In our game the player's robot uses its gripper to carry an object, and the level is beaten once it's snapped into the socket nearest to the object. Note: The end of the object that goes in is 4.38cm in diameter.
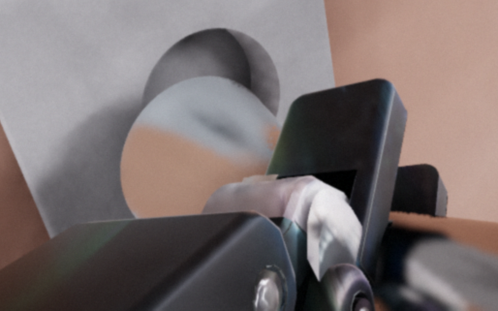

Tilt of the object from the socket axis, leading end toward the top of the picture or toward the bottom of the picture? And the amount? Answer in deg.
3.6° down
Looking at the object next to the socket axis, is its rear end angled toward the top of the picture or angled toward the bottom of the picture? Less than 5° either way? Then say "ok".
ok
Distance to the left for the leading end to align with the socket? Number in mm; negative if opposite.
-14.5
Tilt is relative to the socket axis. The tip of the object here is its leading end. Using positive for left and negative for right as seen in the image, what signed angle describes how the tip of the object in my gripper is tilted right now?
3.1°
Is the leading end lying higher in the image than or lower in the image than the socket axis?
Lower
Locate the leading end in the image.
[203, 160]
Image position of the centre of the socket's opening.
[215, 104]
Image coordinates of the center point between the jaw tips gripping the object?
[368, 148]
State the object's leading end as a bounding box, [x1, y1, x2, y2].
[119, 75, 273, 240]
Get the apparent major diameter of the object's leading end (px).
172
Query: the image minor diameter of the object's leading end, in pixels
144
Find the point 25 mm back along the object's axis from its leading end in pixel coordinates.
[255, 190]
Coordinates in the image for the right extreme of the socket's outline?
[279, 92]
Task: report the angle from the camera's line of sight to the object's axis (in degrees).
32.4
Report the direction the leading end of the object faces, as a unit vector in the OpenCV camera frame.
[-0.57, -0.21, 0.79]
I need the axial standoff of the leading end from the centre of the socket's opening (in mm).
22.5
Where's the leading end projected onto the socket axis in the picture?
[252, 126]
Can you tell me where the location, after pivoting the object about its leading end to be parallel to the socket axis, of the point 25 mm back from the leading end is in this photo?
[250, 198]
